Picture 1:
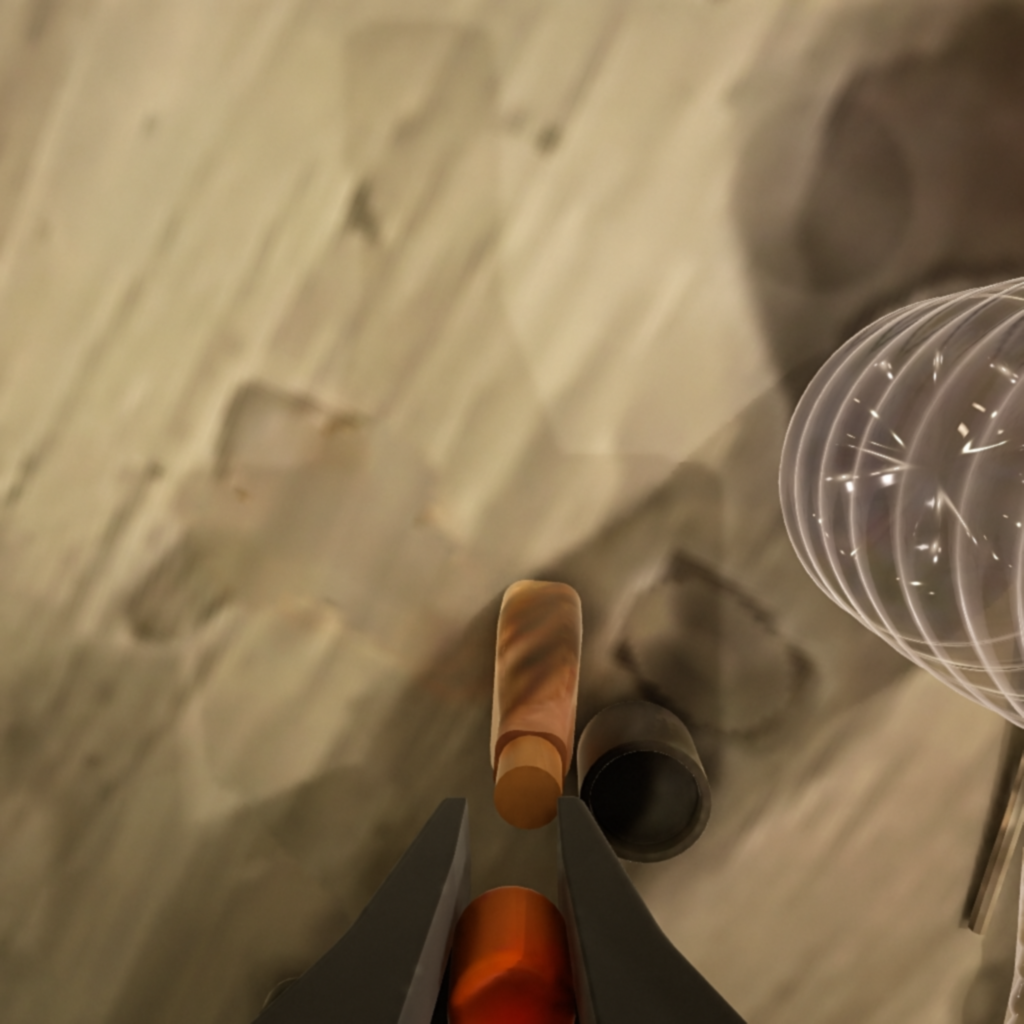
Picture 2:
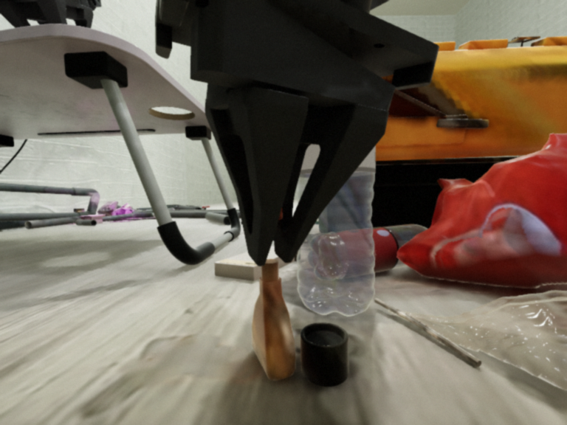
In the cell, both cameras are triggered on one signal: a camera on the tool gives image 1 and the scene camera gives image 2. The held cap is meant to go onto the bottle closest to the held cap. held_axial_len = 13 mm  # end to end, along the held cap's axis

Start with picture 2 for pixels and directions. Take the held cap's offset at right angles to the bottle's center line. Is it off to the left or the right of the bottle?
right

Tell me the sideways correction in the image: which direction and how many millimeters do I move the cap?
Left, 0.8 mm

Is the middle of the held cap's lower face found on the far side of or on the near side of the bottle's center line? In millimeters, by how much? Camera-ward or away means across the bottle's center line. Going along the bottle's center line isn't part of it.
4.2 mm to the near side

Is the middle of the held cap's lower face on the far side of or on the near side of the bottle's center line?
Near side

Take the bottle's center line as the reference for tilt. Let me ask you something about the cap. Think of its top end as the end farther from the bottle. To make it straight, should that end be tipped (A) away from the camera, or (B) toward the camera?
B

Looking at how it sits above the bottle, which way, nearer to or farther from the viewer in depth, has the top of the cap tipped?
Away from the viewer

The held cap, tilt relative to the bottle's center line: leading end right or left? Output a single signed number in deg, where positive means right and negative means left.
0
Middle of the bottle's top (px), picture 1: x=527, y=797
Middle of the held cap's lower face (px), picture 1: x=511, y=937
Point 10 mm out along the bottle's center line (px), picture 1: x=524, y=839
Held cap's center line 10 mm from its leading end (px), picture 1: x=511, y=997
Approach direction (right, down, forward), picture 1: [0.06, -0.15, 0.99]
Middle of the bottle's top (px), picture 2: x=269, y=261
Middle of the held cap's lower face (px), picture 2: x=270, y=220
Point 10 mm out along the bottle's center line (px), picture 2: x=269, y=242
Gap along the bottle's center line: 22.3 mm
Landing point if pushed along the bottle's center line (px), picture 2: x=271, y=263
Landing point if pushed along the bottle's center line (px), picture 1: x=520, y=825
